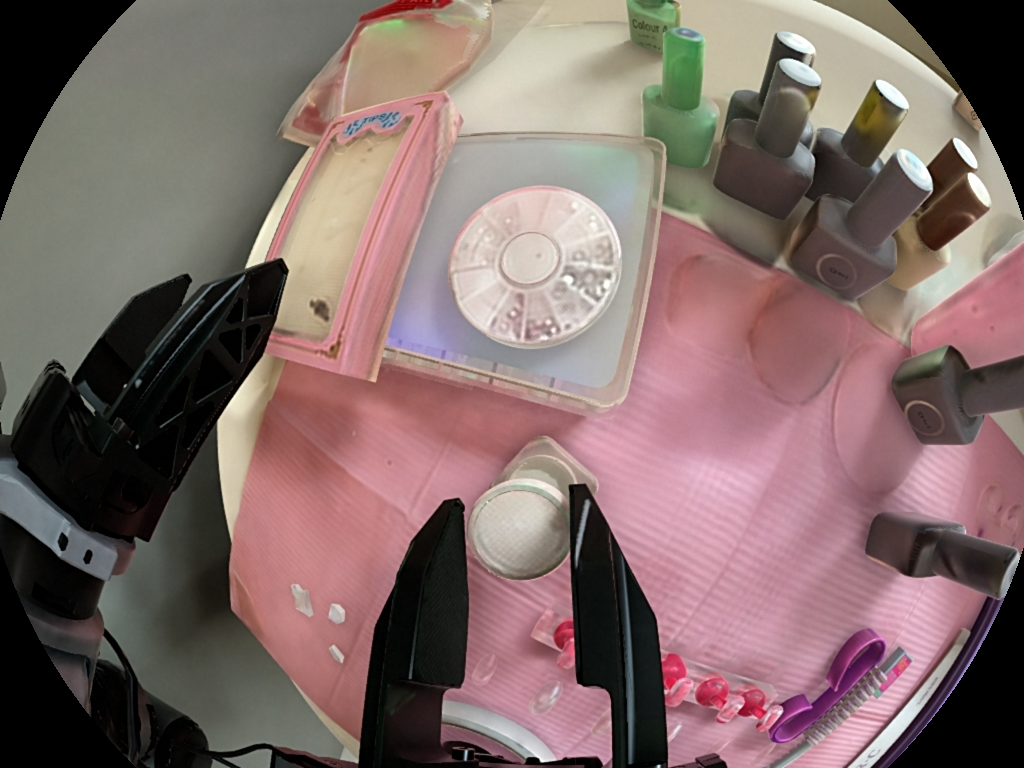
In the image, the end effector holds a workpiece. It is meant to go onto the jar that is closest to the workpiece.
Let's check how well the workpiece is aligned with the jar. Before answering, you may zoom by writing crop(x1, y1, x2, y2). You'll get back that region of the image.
crop(430, 410, 630, 610)
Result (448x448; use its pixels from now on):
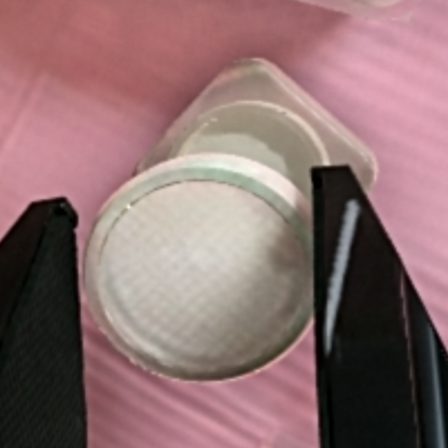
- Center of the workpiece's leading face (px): x=208, y=264
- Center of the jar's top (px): x=242, y=183
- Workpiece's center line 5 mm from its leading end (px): x=202, y=275
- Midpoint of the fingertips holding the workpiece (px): x=196, y=194
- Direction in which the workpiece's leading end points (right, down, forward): [0.19, 0.09, 0.98]
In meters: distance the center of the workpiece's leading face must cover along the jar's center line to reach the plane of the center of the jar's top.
Hard to tell from nearly end-on: about 0.014 to 0.028 m. A look from the side would settle it.
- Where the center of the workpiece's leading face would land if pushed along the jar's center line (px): x=239, y=234
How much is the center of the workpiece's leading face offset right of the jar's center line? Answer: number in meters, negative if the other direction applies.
0.000
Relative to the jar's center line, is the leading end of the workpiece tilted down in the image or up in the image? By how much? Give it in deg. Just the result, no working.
2° up
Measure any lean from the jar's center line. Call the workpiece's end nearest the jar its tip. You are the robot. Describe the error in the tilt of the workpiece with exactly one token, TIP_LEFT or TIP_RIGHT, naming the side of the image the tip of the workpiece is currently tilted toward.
TIP_LEFT
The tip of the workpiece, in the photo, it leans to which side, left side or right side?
left
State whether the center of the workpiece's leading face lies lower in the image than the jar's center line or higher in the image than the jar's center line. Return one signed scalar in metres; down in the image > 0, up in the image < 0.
+0.008
